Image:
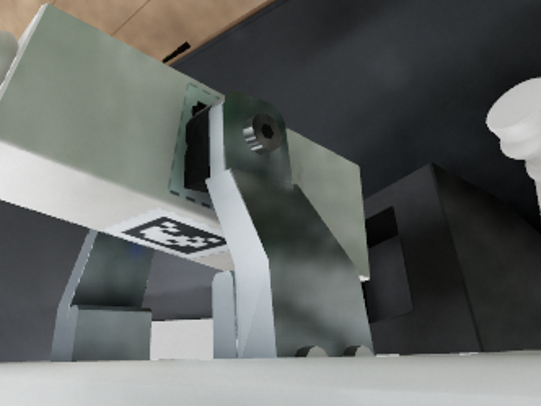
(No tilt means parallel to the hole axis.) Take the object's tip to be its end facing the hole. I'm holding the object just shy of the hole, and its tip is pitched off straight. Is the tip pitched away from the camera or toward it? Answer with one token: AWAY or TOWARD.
AWAY

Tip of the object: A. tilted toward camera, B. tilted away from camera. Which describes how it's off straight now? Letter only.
B

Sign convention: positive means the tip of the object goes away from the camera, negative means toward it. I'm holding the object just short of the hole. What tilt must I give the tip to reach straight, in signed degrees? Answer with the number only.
-10

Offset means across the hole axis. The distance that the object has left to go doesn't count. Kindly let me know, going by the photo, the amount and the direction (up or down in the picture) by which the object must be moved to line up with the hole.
Down, 6.0 mm

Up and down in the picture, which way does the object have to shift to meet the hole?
Down

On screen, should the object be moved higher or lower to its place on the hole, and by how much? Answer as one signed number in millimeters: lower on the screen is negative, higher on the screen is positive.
-6.0 mm

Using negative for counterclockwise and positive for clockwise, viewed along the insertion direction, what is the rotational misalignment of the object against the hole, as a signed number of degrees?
+8°

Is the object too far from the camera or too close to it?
Too close to the camera, by 12.7 mm.

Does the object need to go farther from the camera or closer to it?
Farther from the camera, by 12.7 mm.

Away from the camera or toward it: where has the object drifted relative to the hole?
Toward it
